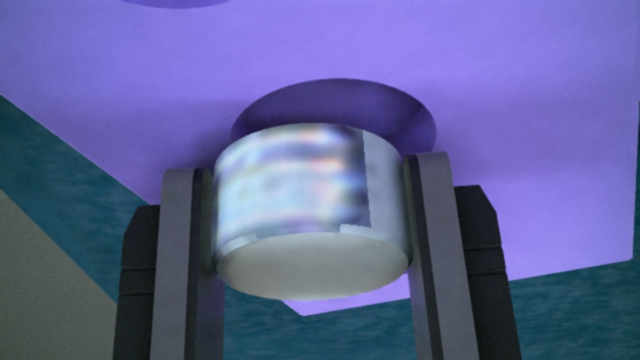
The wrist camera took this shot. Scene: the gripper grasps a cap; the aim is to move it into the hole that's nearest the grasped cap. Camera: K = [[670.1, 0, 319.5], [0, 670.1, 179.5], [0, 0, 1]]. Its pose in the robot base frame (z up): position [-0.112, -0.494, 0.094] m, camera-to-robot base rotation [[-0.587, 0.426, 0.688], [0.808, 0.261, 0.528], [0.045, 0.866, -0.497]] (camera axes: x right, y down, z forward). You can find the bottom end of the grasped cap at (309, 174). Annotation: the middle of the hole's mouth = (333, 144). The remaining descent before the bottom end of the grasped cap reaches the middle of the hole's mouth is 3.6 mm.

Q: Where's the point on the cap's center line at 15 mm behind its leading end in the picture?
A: (312, 253)

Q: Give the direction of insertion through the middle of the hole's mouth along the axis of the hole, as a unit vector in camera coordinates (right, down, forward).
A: [-0.05, -0.87, 0.50]

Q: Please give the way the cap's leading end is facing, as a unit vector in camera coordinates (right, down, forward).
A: [-0.05, -0.89, 0.46]

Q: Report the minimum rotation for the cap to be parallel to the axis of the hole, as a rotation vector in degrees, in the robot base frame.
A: [2, -2, 0]

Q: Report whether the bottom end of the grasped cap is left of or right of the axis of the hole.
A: left

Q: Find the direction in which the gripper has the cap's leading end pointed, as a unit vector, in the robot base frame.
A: [-0.03, -0.03, -1.00]

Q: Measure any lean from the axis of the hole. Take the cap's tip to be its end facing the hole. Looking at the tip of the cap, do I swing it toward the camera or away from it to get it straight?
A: Away

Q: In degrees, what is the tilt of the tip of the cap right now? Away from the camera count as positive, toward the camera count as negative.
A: -2°

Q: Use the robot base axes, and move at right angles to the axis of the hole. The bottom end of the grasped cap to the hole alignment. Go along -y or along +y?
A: +y

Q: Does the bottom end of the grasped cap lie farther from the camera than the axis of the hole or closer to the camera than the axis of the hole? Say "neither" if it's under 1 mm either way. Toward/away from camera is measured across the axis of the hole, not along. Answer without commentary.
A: farther

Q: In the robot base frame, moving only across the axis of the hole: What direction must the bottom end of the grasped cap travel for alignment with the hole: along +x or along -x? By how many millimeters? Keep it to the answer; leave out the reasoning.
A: -x, 6 mm

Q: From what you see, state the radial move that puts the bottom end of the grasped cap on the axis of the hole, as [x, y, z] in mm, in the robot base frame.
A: [-6.0, 1.3, 0.0]
